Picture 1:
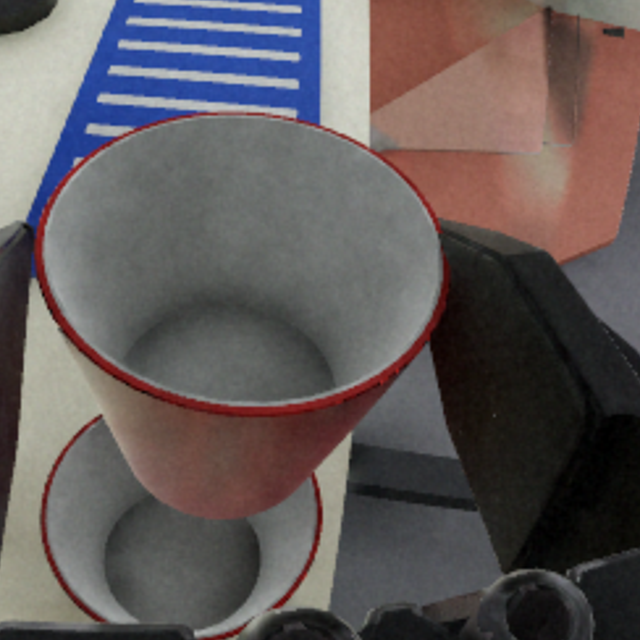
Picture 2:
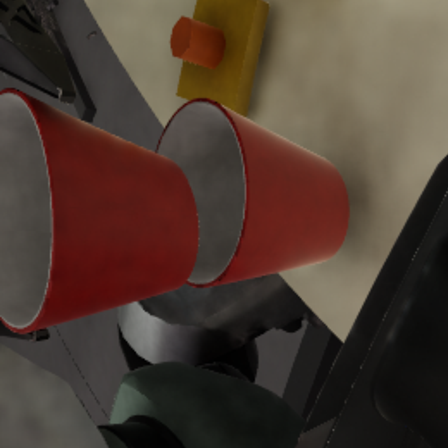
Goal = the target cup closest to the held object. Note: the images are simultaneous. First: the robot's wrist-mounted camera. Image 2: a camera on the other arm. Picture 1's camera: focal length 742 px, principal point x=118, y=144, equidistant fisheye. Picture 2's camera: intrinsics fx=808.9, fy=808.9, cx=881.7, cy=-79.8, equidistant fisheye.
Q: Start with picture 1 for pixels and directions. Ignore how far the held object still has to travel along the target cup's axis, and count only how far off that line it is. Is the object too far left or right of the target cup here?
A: right

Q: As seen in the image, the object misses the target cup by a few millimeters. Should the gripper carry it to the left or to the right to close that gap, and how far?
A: To the left, 6.7 mm

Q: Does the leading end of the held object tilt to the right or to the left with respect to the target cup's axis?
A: left

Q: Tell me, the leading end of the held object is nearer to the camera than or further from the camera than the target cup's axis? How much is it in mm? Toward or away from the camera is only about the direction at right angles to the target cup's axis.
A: 9.9 mm further

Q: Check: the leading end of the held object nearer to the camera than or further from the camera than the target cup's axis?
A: further

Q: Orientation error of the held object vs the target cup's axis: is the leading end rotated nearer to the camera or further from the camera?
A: nearer

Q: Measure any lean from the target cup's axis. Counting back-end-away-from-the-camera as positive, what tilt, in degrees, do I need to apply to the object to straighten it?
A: -5 degrees
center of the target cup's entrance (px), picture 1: x=181, y=509
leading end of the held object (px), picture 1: x=221, y=430
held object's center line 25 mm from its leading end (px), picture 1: x=232, y=349
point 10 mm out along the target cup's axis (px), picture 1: x=180, y=492
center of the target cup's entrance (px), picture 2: x=194, y=191
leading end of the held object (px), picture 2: x=162, y=223
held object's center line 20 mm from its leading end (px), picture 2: x=103, y=219
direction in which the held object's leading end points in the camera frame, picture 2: [0.07, 0.31, 0.95]
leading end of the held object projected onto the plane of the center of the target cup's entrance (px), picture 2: x=206, y=229
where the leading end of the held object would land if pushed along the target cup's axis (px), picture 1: x=218, y=463

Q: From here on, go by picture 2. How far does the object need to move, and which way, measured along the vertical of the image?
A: 9.8 mm toward the top

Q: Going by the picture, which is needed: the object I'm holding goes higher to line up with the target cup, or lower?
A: higher
